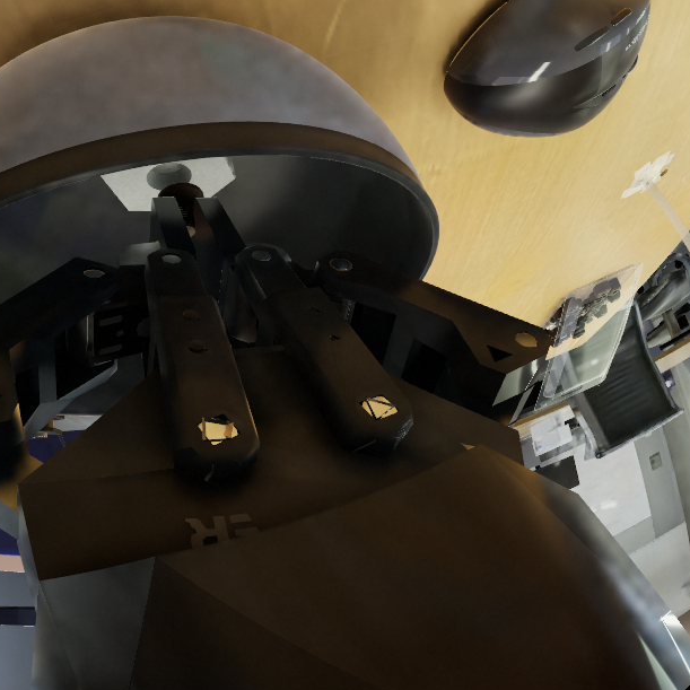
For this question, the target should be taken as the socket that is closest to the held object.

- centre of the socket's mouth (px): [169, 177]
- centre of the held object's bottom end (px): [180, 197]
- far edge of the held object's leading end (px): [181, 212]
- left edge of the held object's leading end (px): [156, 200]
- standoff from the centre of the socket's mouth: 15.4 mm
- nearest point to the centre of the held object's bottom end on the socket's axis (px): [173, 213]
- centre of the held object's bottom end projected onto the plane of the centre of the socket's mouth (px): [175, 160]
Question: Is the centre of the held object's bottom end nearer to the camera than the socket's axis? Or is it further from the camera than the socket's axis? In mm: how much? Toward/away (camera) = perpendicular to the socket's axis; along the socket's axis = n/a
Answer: 8.5 mm nearer
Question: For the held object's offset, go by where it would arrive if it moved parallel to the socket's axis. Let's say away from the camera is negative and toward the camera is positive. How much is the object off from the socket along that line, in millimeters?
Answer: +8.5 mm
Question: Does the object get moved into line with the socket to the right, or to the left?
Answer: left
